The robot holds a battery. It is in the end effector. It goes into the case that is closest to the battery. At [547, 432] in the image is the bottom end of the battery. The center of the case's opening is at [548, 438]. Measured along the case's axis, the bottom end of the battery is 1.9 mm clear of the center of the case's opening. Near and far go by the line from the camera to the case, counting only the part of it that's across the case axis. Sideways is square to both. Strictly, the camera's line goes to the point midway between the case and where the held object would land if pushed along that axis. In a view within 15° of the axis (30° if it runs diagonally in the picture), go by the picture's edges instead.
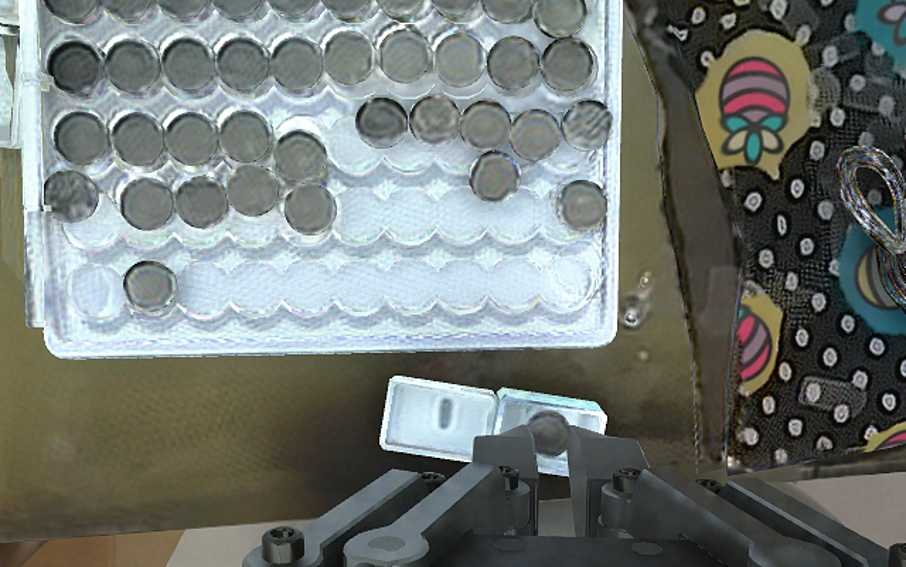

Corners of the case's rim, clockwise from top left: [505, 401], [602, 416], [590, 475], [494, 460]
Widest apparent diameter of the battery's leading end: 47 px
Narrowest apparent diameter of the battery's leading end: 46 px
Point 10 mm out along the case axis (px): [554, 451]
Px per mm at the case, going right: 4.0
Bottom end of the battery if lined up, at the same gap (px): [549, 440]
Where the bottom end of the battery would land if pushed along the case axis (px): [546, 429]

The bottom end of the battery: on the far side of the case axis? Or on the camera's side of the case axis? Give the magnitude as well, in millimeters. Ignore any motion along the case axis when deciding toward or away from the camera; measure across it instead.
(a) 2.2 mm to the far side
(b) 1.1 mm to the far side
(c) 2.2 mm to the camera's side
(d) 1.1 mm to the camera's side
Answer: c

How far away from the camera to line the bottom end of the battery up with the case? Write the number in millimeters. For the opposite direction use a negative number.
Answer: 2.2

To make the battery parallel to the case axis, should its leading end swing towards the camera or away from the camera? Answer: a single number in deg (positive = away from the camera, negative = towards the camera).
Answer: -8

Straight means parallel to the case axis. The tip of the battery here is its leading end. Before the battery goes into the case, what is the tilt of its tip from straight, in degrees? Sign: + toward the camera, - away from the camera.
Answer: -8°
